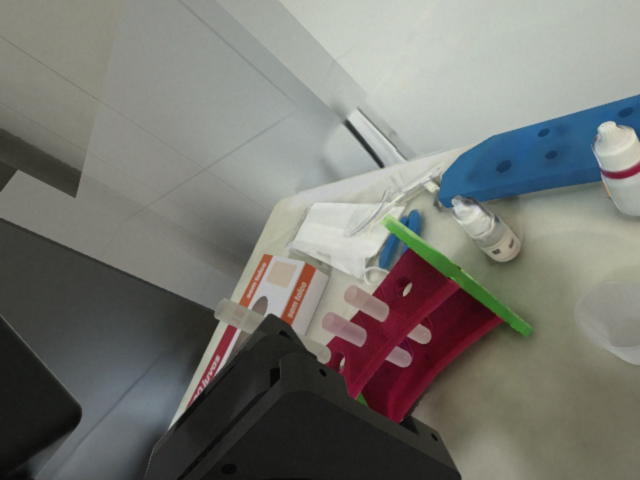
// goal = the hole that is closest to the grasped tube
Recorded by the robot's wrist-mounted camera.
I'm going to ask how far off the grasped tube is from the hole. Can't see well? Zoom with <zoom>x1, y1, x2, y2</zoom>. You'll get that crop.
<zoom>280, 320, 380, 420</zoom>
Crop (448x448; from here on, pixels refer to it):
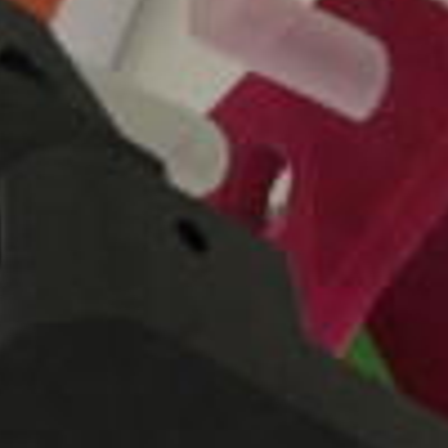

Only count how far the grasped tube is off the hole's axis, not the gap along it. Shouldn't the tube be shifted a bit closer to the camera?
No

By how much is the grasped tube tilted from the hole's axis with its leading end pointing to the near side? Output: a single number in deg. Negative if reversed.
1

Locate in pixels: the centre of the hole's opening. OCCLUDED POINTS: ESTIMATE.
(254, 185)

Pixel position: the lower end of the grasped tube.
(217, 169)

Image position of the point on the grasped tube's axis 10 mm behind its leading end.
(163, 144)

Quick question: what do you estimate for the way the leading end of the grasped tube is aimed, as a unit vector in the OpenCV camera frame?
[0.72, 0.49, 0.48]

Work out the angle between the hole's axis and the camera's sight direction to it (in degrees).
49

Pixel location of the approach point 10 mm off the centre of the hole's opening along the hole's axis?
(203, 163)

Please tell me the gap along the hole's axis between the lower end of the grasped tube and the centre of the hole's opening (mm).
10.0

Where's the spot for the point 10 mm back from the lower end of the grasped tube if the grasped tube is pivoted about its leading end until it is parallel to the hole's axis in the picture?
(163, 145)

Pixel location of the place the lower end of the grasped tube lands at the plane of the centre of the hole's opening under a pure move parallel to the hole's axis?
(268, 191)

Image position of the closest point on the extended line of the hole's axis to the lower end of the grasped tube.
(203, 163)
